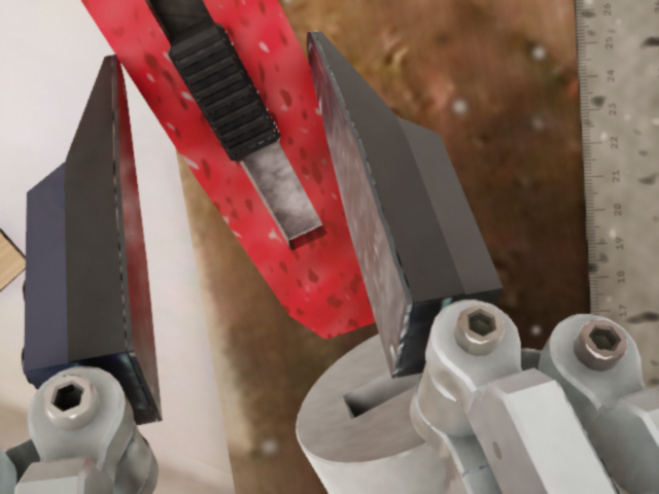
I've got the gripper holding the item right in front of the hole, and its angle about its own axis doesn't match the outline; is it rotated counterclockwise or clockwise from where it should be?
It's rotated 5° clockwise from where it should be.

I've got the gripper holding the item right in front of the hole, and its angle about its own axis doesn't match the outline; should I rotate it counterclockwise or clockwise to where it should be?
Rotate it 5° counterclockwise.

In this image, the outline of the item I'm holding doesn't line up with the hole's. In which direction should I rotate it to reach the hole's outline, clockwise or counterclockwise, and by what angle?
Counterclockwise, 5°.

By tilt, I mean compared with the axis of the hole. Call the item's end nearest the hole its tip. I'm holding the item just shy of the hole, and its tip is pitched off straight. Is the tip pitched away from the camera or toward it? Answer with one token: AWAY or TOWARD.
AWAY

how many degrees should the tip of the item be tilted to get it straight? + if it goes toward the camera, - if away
+18°

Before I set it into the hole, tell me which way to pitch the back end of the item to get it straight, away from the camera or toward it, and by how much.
Away from the camera by 18°
